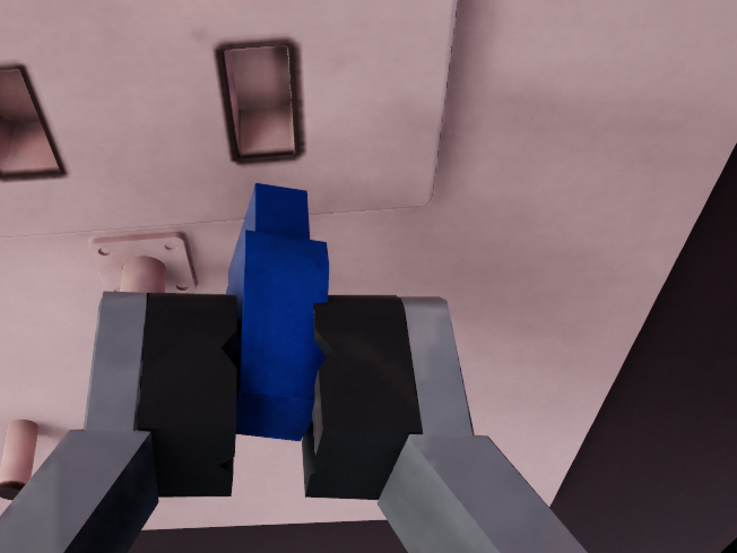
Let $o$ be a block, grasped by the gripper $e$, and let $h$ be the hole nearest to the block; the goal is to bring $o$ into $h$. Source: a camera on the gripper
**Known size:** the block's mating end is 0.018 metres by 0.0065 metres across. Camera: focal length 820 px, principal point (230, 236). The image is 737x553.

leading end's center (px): (265, 233)
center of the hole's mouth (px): (261, 106)
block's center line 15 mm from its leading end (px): (267, 334)
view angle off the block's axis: 50°
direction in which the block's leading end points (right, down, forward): [0.01, -0.77, 0.64]
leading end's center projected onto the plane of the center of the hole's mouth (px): (260, 122)
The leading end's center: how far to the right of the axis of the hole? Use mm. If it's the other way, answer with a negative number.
-0.2
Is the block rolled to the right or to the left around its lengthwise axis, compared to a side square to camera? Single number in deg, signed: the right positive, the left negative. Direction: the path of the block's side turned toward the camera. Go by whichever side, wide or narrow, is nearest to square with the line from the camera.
13
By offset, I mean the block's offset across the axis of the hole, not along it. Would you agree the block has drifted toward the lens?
No
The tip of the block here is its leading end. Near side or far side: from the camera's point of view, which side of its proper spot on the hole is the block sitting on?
Far side
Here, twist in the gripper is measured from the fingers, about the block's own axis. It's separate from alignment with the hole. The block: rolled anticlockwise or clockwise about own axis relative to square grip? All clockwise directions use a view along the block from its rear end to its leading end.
clockwise
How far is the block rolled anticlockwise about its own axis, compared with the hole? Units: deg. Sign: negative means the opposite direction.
-17
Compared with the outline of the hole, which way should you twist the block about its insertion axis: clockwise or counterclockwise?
Twist it counterclockwise.
